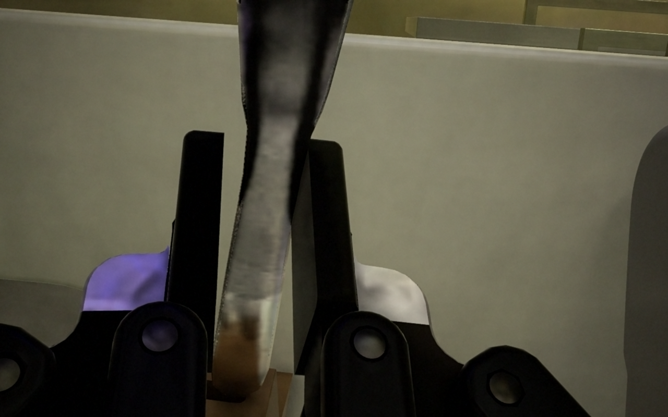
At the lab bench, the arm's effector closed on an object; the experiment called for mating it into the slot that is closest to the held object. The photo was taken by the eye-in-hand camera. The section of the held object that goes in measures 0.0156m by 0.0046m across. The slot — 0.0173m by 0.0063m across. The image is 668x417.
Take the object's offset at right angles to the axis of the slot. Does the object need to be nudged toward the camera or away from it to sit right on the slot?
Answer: Away from it
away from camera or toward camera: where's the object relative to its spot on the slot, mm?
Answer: toward camera, 2 mm
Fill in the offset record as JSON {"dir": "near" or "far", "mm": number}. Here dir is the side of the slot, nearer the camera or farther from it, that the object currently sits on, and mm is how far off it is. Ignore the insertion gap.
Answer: {"dir": "near", "mm": 2}
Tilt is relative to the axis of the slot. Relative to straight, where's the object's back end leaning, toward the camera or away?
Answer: It's leaning toward the camera.
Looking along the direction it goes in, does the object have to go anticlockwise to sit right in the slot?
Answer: No
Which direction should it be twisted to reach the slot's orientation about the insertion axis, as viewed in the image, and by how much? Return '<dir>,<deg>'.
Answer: clockwise,7.9
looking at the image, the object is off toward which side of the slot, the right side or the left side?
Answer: the right side
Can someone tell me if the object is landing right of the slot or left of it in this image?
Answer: It's landing right of it.
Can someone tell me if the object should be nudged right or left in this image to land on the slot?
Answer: It should be nudged left.
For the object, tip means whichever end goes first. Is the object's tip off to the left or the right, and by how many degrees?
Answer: The left, 6.7°
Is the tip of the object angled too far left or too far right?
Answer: Too far left
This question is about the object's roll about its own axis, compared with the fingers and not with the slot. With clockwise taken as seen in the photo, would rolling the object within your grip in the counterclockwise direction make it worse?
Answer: No
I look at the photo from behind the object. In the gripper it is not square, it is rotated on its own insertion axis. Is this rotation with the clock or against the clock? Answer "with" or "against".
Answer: with
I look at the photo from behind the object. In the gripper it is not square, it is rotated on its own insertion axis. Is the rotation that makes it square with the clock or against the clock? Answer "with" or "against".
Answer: against
